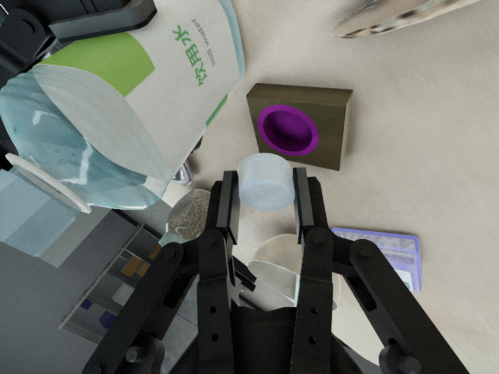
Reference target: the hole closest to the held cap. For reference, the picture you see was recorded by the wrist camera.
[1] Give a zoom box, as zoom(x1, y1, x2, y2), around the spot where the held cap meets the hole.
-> zoom(230, 80, 360, 210)
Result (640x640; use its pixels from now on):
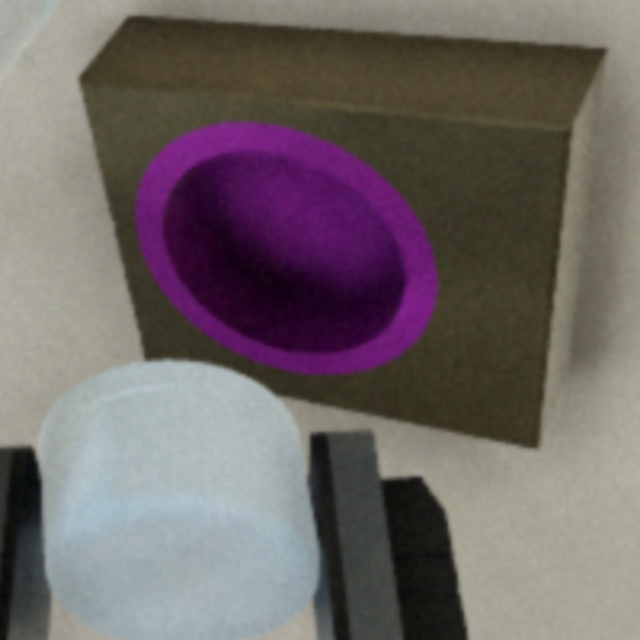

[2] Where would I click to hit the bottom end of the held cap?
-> (168, 449)

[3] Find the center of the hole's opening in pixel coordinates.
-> (279, 259)

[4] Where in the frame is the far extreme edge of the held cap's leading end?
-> (133, 522)

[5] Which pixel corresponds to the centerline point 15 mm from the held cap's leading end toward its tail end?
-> (168, 549)

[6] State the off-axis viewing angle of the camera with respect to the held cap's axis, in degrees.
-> 50

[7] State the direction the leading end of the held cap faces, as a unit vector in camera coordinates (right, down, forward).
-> [0.04, -0.81, 0.59]

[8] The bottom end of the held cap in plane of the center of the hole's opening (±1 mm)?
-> no

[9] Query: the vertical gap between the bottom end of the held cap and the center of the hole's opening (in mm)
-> 37

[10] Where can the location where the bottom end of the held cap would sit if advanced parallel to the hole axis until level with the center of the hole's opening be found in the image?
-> (281, 258)

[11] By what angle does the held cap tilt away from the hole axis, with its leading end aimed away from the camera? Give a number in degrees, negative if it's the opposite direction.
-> +10

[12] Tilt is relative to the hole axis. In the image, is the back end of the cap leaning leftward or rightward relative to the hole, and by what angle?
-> Rightward, 23°

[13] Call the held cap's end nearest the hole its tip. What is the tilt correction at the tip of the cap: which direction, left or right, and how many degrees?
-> Right, 23°

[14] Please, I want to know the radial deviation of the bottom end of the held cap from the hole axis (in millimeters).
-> 0

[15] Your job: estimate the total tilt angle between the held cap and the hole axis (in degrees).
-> 25
